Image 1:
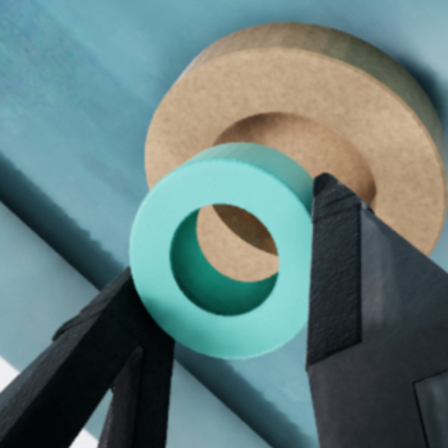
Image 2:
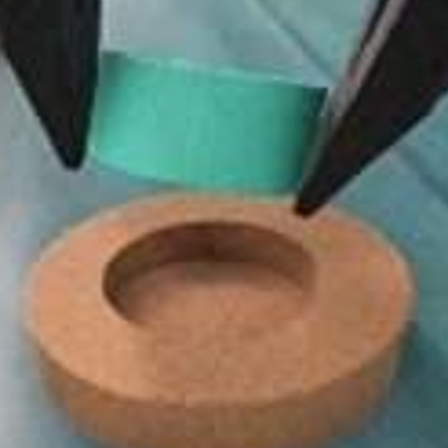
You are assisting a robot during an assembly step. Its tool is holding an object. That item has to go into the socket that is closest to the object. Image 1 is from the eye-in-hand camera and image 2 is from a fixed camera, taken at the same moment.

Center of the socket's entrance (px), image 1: (288, 189)
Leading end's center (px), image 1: (244, 231)
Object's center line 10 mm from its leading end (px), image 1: (234, 245)
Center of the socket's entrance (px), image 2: (207, 273)
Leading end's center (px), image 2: (190, 170)
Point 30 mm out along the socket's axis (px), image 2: (208, 137)
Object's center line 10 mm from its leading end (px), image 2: (202, 117)
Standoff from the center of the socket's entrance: 21 mm
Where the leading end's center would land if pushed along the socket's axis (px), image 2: (191, 260)
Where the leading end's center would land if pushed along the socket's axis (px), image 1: (265, 179)
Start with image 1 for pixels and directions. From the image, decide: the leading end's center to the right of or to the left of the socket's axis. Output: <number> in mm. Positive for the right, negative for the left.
-6
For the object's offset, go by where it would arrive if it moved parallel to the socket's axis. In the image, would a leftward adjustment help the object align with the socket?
No
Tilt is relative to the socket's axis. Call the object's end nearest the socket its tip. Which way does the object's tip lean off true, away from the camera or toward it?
Away
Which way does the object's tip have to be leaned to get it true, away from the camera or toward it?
Toward
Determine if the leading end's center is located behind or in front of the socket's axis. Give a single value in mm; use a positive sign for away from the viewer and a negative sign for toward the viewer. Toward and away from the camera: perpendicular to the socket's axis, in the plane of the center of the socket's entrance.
0
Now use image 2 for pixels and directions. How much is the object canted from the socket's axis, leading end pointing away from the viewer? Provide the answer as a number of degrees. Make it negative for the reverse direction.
-17
